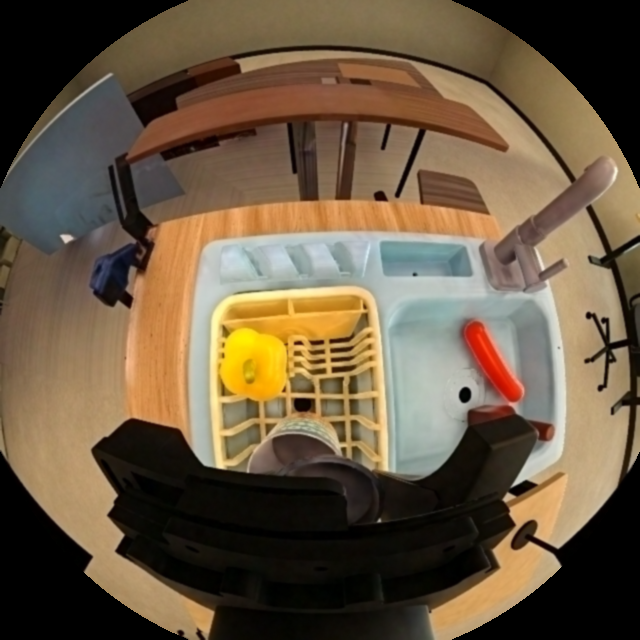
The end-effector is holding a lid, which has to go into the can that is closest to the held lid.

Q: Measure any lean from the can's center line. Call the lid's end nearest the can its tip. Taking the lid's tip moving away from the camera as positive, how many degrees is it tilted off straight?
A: -5°
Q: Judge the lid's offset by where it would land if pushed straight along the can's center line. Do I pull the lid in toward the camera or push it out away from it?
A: Pull it in toward the camera, 6.6 mm.
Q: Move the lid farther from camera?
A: No
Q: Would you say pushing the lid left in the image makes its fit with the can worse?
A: No
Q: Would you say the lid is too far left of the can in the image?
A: No
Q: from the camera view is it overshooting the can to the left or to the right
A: to the right
